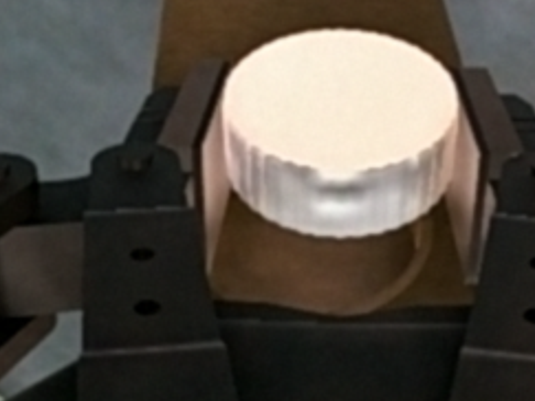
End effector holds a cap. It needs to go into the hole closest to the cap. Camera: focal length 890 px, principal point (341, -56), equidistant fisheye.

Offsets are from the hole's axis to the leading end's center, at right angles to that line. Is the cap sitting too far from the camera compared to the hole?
Yes
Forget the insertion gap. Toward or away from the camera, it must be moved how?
Toward the camera
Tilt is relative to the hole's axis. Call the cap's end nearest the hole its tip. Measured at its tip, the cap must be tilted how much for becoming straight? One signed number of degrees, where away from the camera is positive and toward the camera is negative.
+5°
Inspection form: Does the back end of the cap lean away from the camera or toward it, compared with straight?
The back end leans 5° away from the camera.
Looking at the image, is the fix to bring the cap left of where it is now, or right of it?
The fix is to bring it left.
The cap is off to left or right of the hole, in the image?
Right
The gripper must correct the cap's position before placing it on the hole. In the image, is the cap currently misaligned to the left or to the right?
To the right
